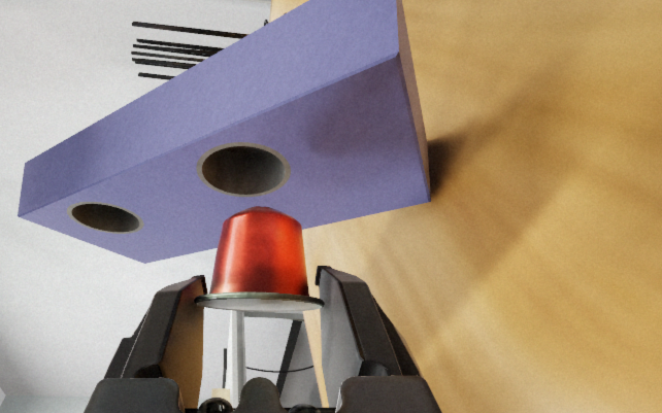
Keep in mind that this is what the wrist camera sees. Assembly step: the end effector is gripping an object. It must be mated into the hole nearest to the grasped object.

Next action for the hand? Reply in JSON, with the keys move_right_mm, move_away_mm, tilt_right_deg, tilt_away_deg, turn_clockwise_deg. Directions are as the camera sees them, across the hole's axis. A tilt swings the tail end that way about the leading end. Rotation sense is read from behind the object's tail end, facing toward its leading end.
{"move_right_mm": -5.8, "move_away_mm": 11.0, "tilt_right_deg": 0, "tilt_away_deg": -6, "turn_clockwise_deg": 0}
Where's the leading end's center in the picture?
[261, 213]
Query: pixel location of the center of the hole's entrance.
[243, 173]
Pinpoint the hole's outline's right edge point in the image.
[285, 174]
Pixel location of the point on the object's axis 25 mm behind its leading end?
[259, 298]
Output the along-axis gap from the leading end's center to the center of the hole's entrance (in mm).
19.6 mm
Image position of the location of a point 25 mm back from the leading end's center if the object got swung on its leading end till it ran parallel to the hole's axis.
[260, 296]
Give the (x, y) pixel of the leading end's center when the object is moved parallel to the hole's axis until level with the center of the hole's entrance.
[262, 152]
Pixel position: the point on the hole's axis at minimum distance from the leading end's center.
[242, 228]
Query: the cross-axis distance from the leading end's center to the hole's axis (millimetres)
12.5 mm
